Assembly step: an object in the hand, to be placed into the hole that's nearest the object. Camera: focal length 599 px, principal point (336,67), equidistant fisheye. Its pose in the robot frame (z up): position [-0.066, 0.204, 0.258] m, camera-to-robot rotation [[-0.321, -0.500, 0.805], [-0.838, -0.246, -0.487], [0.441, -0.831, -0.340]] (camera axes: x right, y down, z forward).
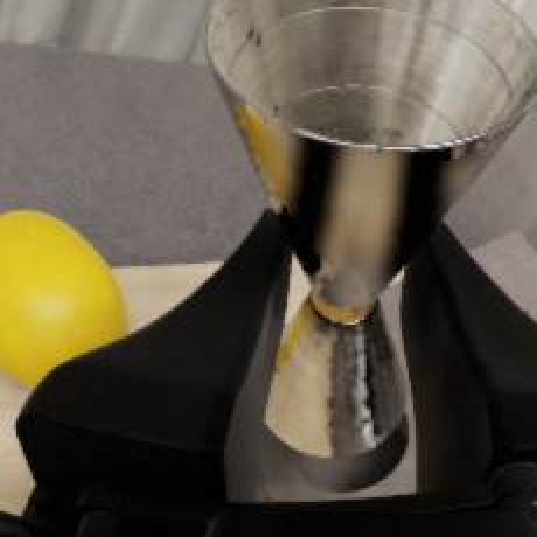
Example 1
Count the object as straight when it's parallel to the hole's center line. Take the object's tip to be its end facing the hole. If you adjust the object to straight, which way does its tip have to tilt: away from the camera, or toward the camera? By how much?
Toward the camera, 4.6 degrees
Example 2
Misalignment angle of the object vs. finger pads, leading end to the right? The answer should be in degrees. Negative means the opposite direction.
-0.4
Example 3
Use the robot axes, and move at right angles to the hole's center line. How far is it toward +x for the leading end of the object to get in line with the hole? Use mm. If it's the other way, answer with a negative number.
1.4
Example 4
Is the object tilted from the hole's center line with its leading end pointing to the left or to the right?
left
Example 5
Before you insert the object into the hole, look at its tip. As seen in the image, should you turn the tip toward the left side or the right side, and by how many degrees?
The right side, 10.9 degrees
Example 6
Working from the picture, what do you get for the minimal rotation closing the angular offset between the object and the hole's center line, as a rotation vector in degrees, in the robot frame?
[-11, 4, -3]
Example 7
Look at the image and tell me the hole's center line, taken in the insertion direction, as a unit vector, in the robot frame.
[0.00, -0.60, -0.80]
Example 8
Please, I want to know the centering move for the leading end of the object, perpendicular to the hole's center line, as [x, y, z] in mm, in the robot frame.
[1.4, 1.3, -1.0]
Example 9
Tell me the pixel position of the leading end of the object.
(331,388)
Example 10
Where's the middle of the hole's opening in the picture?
(343,433)
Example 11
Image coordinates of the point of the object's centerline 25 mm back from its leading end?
(337,347)
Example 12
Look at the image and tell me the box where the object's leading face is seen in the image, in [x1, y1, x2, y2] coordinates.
[255, 325, 407, 457]
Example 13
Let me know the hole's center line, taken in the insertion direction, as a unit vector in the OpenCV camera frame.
[0.15, 0.81, 0.56]
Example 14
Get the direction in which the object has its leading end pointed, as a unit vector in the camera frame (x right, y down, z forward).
[-0.06, 0.81, 0.58]
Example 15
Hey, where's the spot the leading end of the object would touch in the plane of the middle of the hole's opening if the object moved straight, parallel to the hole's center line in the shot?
(349,435)
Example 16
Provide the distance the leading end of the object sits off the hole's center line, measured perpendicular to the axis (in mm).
2.2
